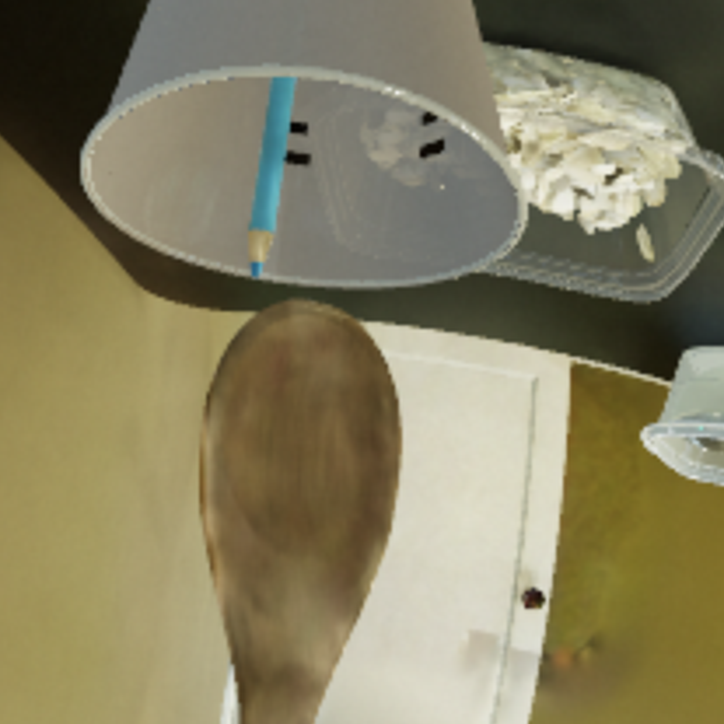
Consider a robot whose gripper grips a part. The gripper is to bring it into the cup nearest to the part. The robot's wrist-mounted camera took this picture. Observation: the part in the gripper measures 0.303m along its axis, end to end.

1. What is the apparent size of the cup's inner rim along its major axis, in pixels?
432 px

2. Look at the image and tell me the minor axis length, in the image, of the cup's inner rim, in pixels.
202 px

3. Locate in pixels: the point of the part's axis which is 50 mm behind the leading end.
(304, 504)

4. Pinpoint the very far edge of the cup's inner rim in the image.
(298, 281)

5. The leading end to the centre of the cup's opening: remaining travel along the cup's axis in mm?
21.0 mm

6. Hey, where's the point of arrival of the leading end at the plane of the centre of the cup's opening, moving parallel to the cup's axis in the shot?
(321, 231)

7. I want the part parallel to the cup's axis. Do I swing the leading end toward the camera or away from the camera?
Toward

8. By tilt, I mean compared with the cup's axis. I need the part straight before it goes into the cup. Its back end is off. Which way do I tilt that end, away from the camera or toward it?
Away from the camera.

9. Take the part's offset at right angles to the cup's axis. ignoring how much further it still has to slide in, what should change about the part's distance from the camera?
make it closer

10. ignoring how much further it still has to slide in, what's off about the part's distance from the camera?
it's too far

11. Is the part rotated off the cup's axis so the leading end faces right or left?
Left
